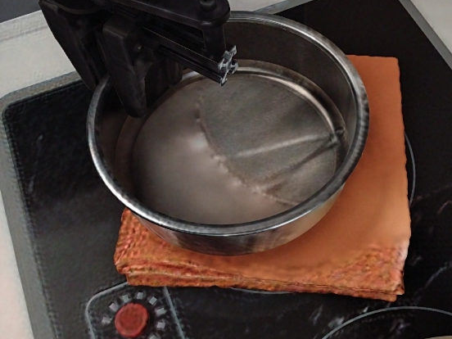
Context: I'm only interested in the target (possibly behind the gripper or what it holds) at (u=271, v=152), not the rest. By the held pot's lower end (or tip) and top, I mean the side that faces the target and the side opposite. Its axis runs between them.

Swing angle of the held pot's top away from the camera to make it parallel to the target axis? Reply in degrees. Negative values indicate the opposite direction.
0
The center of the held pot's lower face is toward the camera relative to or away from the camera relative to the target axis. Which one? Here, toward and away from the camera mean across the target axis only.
Toward
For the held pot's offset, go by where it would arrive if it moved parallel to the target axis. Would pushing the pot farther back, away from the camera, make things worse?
No
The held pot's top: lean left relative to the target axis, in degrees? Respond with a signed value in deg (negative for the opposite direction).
-1
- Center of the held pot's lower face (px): [233, 156]
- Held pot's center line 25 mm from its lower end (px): [228, 116]
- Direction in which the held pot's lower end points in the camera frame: [0.04, 0.58, 0.81]
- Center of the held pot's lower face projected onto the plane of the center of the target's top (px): [233, 159]
